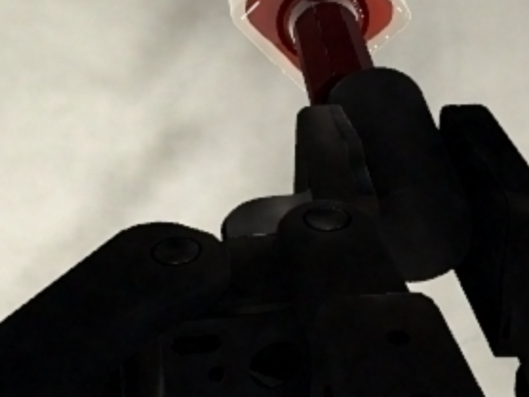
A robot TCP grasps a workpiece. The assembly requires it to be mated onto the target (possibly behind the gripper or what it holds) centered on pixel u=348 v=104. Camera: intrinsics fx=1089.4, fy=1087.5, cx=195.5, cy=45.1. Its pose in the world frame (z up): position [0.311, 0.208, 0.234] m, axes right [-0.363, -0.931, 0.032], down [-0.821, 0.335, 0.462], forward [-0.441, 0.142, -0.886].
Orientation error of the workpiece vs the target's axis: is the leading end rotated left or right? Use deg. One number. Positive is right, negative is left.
0

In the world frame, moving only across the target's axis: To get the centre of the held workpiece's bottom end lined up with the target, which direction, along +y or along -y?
+y

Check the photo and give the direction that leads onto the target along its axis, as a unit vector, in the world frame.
[0.00, 0.00, -1.00]

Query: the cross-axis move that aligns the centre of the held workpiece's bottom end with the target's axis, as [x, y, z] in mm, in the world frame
[0.1, 3.8, 0.0]

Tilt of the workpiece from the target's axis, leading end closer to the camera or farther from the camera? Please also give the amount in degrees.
1 degree farther

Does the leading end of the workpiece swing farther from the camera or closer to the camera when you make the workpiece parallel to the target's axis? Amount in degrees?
1 degree closer

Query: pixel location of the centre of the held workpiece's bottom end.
(374, 110)

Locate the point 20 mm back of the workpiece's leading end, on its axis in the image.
(396, 177)

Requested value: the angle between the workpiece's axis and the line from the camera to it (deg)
32

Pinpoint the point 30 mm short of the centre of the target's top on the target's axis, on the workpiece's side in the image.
(380, 208)

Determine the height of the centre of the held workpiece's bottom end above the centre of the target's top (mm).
4

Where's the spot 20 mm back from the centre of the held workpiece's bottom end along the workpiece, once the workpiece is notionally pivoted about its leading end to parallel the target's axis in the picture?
(397, 179)

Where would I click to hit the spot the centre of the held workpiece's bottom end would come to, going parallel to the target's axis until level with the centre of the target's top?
(369, 97)
